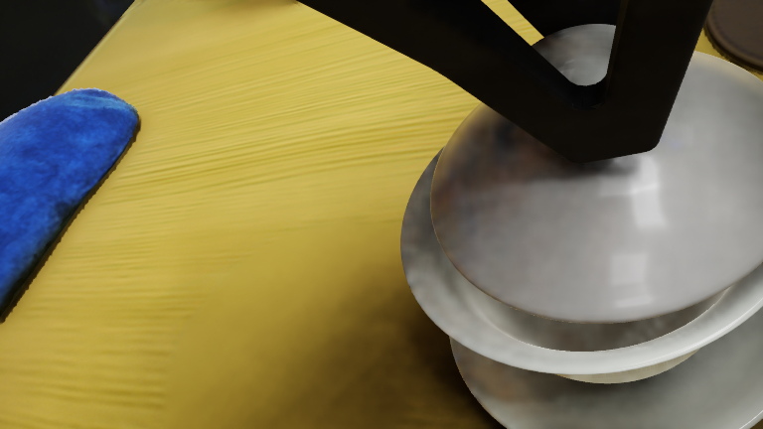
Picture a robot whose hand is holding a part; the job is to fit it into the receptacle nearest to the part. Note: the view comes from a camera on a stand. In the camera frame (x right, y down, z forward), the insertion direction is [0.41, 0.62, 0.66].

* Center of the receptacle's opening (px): (576, 194)
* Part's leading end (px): (595, 169)
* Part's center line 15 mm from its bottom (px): (585, 120)
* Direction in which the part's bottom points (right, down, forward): [0.40, 0.58, 0.71]
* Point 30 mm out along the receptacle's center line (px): (547, 95)
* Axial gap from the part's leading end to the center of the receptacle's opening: 8 mm
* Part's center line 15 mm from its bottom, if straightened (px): (582, 118)
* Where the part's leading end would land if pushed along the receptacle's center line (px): (600, 192)

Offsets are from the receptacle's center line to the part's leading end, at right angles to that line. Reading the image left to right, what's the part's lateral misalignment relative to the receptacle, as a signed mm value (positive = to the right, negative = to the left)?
+5 mm

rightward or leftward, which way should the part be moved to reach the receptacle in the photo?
leftward

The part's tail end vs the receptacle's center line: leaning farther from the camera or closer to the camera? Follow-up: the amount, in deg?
3.4° closer

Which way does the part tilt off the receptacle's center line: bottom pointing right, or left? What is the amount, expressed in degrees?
1.1° left

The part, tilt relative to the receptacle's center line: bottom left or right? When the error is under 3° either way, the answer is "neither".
neither

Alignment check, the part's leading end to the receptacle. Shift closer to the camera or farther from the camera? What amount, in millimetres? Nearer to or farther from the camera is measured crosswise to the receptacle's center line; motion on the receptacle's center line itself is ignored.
1 mm farther
